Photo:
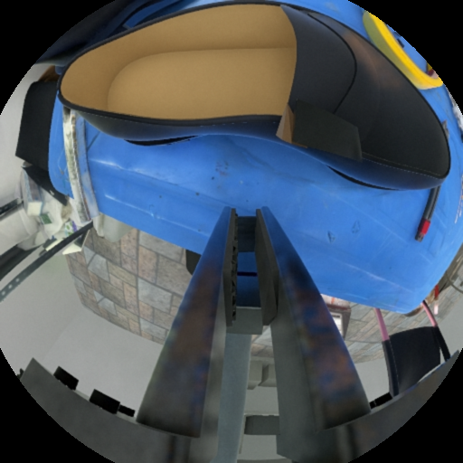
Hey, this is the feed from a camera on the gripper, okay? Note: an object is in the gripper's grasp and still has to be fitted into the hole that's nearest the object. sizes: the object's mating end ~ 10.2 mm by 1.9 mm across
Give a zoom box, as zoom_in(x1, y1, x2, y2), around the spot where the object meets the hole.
zoom_in(180, 190, 290, 300)
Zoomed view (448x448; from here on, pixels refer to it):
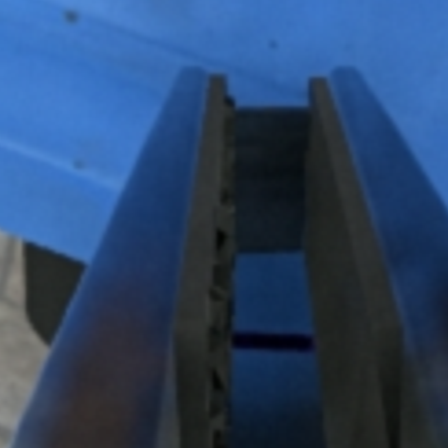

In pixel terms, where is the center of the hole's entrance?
(270, 341)

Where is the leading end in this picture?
(268, 253)

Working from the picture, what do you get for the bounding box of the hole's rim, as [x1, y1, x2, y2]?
[228, 332, 312, 350]

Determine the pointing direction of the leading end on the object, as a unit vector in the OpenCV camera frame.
[0.01, 0.90, 0.44]

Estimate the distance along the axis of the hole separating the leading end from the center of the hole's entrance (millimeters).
13.0

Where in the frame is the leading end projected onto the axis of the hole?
(273, 262)

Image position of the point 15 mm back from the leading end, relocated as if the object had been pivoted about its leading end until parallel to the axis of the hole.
(270, 147)

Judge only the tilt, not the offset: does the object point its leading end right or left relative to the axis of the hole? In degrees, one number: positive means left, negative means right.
0

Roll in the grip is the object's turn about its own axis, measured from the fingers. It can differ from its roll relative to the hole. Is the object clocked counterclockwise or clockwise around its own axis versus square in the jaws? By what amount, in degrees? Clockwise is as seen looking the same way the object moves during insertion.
6° counterclockwise

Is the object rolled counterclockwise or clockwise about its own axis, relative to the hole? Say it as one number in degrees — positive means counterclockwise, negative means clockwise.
10

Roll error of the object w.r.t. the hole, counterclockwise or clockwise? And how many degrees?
10° counterclockwise
